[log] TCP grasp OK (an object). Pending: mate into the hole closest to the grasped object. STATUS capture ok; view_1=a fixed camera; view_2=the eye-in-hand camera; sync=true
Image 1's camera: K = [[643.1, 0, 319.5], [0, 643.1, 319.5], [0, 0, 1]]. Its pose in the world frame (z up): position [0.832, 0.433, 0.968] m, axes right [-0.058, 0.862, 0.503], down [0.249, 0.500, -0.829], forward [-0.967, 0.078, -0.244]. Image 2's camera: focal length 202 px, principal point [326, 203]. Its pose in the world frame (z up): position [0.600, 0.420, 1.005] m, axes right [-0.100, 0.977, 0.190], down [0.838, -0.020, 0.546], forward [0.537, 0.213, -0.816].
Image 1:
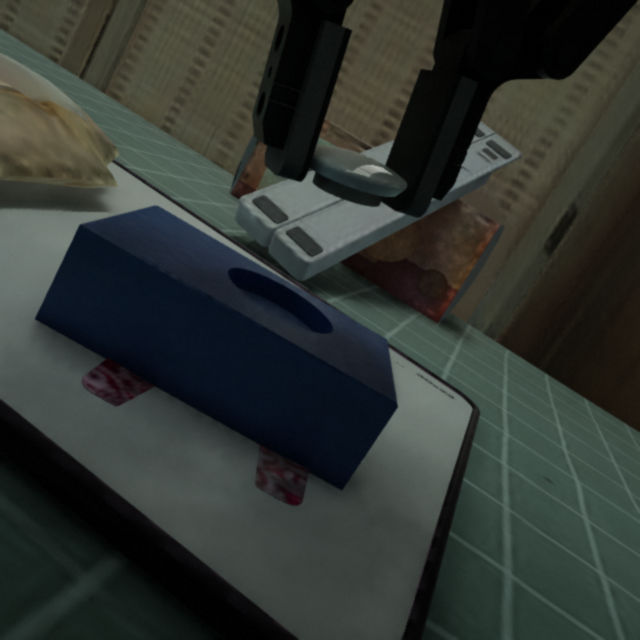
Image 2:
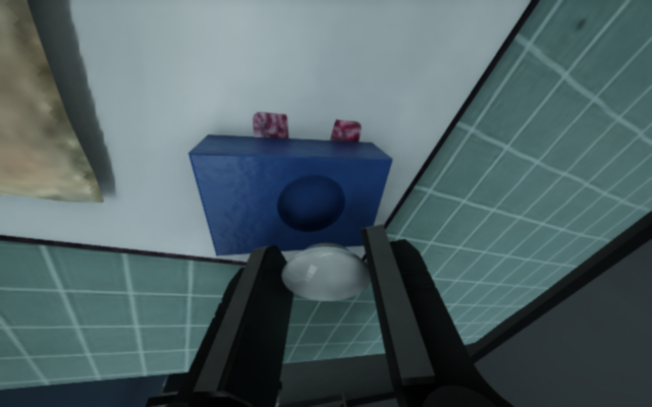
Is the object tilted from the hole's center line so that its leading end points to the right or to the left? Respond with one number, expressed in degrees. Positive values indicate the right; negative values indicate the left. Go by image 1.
11

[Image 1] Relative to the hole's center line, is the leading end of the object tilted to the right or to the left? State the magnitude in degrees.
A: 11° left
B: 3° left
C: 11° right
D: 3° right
C

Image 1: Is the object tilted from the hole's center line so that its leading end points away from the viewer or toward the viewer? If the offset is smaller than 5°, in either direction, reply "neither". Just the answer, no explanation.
away

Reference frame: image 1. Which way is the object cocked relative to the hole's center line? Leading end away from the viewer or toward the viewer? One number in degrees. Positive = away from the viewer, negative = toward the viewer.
7
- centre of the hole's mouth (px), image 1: [281, 299]
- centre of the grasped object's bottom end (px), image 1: [346, 192]
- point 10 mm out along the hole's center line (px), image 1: [299, 269]
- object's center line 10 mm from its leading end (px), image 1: [358, 156]
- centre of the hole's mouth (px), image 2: [312, 205]
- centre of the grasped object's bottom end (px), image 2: [326, 260]
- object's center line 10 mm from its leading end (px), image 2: [326, 287]
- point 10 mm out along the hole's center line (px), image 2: [315, 218]
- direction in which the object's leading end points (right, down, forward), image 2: [0.01, -0.64, 0.77]
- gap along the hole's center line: 35 mm
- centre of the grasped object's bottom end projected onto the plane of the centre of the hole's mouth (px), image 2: [313, 206]
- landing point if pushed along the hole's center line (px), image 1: [283, 300]
